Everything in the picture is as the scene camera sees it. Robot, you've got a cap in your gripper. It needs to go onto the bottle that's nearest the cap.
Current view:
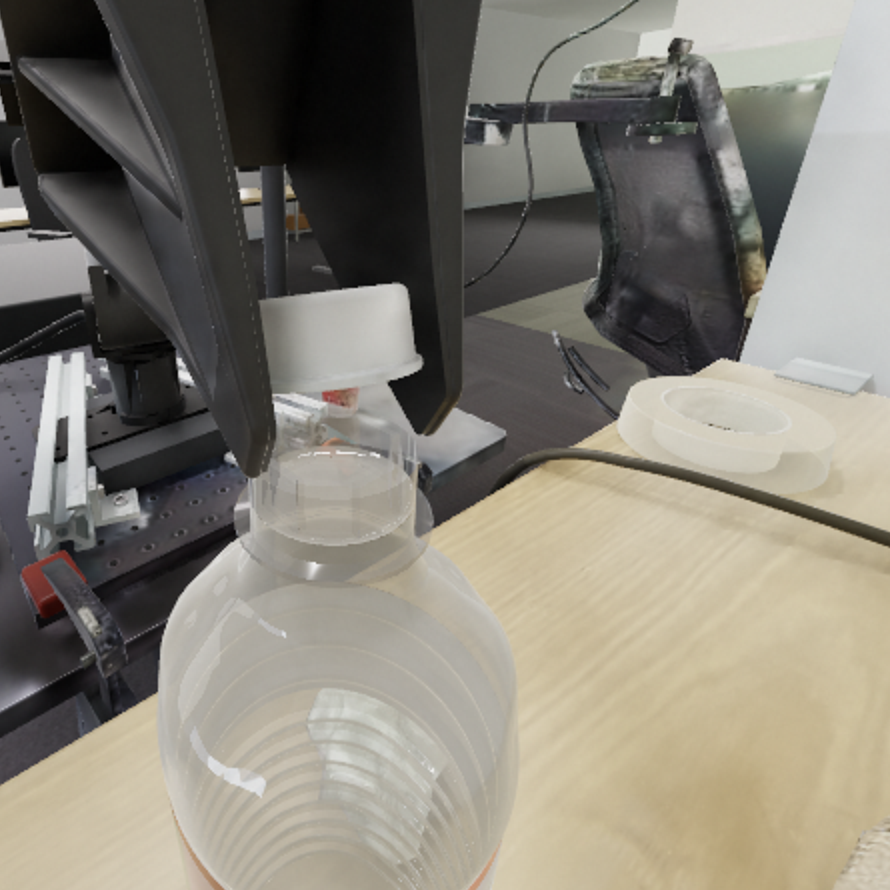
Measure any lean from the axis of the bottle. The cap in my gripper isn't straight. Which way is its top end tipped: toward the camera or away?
Away from the camera.
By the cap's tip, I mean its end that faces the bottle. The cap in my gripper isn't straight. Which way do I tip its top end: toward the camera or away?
Toward the camera.
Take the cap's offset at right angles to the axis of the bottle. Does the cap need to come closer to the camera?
Yes.
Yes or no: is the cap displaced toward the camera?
No
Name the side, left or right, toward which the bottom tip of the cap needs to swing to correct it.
left
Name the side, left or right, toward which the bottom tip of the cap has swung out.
right
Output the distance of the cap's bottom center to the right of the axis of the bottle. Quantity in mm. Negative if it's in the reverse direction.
-0.8
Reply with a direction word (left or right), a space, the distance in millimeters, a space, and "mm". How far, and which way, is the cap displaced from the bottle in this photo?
left 0.8 mm
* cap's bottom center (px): (325, 374)
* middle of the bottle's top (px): (331, 445)
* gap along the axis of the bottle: 8.9 mm
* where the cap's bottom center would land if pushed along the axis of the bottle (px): (326, 425)
